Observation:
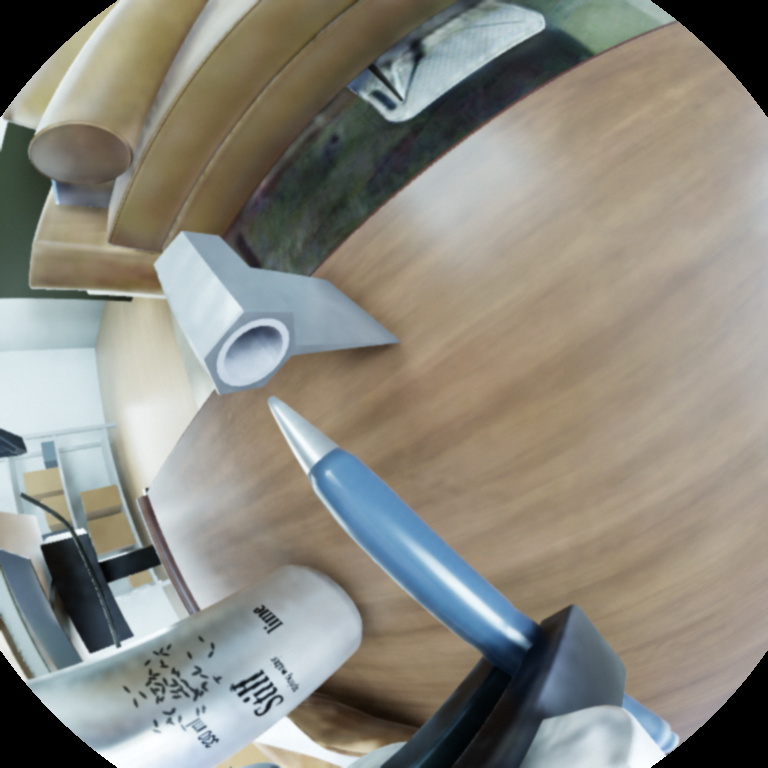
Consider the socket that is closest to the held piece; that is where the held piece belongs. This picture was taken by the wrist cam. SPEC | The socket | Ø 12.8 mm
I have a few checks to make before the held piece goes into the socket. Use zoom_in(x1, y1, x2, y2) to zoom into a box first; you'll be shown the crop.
zoom_in(110, 260, 410, 560)
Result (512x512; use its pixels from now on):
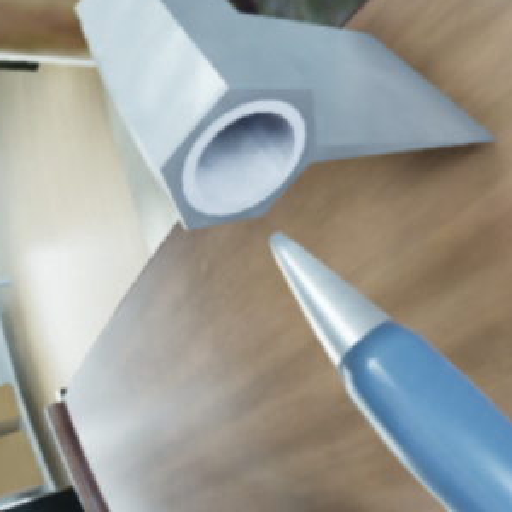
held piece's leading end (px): (272, 234)
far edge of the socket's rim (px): (266, 188)
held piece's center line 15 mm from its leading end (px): (365, 345)
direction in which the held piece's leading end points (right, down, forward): [-0.69, -0.68, 0.26]
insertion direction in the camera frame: [-0.68, -0.65, 0.35]
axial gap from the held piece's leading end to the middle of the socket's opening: 9.4 mm
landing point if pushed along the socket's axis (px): (230, 178)
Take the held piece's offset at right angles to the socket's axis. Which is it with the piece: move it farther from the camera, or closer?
Move it closer to the camera, 0.7 mm.
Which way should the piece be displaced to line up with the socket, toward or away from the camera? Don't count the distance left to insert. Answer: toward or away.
toward
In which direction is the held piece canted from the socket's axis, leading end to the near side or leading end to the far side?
near side
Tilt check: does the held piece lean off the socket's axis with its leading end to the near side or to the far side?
near side
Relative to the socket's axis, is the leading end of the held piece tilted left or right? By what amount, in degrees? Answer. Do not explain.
1° left
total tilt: 6°
